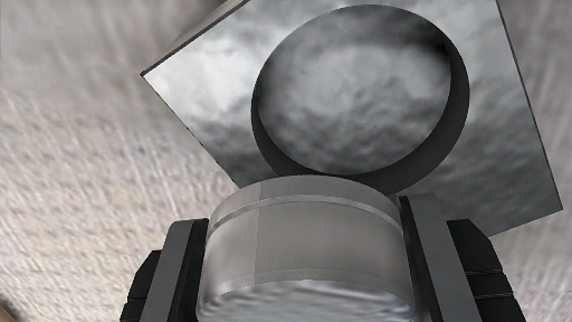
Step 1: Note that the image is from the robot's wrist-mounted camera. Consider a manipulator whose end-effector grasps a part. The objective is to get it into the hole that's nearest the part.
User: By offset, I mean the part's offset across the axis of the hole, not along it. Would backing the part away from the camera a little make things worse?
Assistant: Yes

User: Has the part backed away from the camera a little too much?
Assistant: Yes

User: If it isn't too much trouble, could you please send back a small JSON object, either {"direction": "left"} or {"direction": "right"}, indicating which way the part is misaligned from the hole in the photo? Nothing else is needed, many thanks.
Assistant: {"direction": "left"}

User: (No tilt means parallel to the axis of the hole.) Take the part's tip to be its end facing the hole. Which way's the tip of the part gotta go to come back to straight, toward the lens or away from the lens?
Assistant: Away

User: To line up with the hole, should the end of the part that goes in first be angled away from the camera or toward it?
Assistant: away

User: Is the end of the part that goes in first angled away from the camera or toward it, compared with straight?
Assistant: toward
